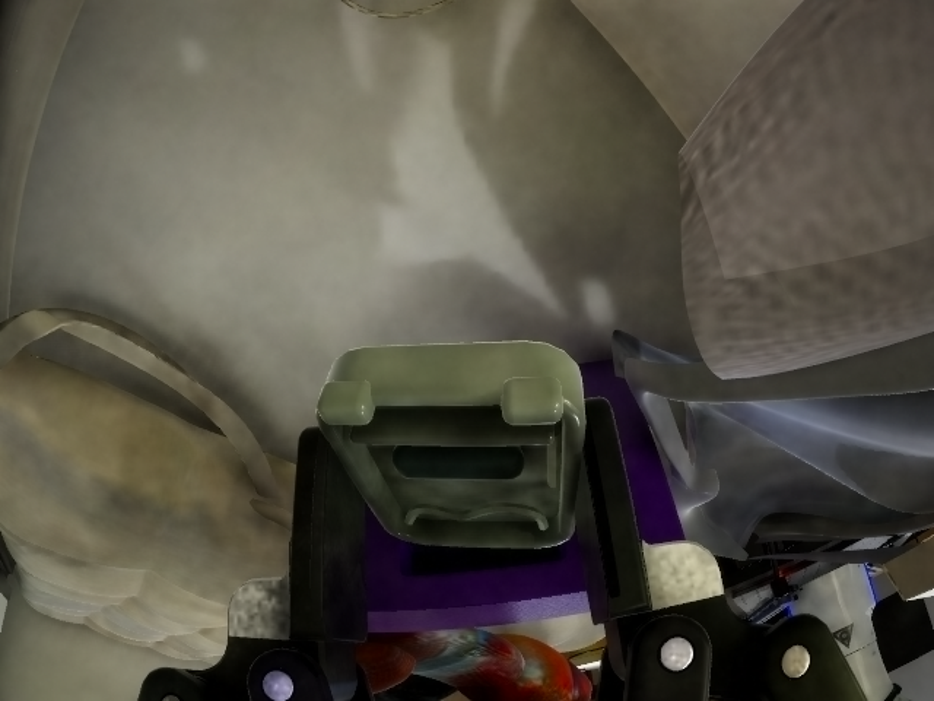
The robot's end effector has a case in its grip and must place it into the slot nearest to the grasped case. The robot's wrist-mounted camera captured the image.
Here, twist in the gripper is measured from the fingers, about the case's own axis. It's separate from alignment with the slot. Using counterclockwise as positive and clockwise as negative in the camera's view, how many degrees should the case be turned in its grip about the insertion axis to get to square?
+9°
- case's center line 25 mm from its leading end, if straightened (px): (473, 481)
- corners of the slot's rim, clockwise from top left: (400, 534), (560, 516), (567, 558), (400, 576)
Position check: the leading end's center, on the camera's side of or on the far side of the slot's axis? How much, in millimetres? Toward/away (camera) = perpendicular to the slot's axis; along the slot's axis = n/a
0.4 mm to the camera's side
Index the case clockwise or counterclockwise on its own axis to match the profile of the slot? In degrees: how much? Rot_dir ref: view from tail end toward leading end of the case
9° counterclockwise
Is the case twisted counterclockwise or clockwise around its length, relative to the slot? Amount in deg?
9° clockwise
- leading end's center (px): (483, 528)
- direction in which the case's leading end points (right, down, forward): [0.13, 0.71, 0.69]
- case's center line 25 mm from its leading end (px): (470, 476)
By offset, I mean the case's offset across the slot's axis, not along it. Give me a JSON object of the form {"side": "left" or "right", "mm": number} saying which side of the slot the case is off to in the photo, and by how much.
{"side": "right", "mm": 1.6}
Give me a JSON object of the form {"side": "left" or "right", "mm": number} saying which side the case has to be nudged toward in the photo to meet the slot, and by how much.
{"side": "left", "mm": 1.6}
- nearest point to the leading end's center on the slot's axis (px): (476, 528)
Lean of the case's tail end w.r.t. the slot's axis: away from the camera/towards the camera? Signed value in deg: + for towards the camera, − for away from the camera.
-3
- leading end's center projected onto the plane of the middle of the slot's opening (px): (487, 548)
